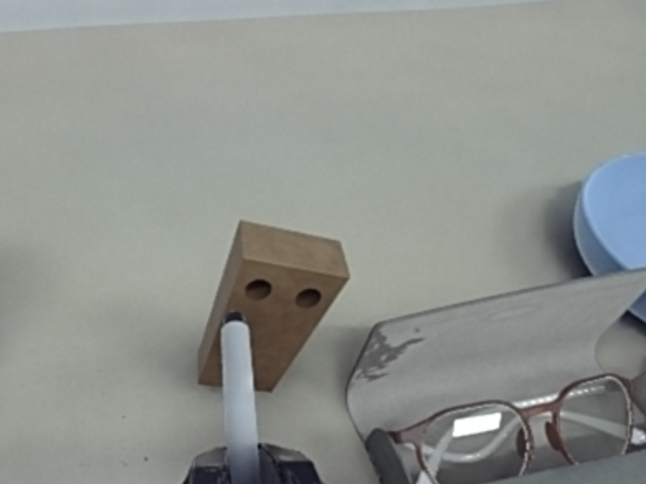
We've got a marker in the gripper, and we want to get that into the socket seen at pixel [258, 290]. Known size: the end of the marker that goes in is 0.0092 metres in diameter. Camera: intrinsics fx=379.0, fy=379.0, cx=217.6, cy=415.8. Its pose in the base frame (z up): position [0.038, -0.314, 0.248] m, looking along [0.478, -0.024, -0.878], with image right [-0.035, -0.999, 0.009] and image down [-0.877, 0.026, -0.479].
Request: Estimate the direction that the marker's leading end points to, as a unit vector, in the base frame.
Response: [1.00, -0.01, 0.00]
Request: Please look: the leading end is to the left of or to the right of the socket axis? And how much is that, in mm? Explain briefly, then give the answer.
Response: Leading end at (234, 317), socket at (258, 290)
Gap along the axis ≈ 15.2 mm
Pushed straight in, it lands at (231, 287)
Its miss has a component of 25.9 px to the left
Scale that way ≈ 2.69 px/mm
Offset = 25.9 / 2.69 = 9.6 mm
Answer: 9.6 mm left
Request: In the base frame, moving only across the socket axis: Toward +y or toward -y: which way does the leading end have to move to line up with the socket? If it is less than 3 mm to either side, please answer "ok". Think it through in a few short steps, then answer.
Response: Move to the right ≈ 9.6 mm, along [0.00, -0.99, 0.14]
Move further from the camera ≈ 3.1 mm, along [0.00, -0.14, -0.99]
y: 9.6 × -0.99 + 3.1 × -0.14 = -9.9 mm
Answer: -y
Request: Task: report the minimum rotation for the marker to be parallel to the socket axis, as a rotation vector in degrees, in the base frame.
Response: [0, 0, 0]
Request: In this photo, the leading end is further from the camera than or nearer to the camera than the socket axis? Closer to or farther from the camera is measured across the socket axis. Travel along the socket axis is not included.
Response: nearer
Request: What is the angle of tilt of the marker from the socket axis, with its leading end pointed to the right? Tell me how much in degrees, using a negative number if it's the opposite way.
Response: +1
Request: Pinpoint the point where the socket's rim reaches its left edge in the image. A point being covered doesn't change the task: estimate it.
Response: (244, 291)
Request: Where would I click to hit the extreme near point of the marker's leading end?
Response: (233, 310)
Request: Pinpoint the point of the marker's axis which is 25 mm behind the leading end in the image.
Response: (237, 376)
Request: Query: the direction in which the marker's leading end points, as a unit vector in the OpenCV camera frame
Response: [-0.03, -0.88, 0.48]
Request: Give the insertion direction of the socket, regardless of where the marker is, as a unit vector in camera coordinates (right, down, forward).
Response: [-0.03, -0.88, 0.48]
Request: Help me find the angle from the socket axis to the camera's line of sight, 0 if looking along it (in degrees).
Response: 44
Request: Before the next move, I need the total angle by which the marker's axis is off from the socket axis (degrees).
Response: 1
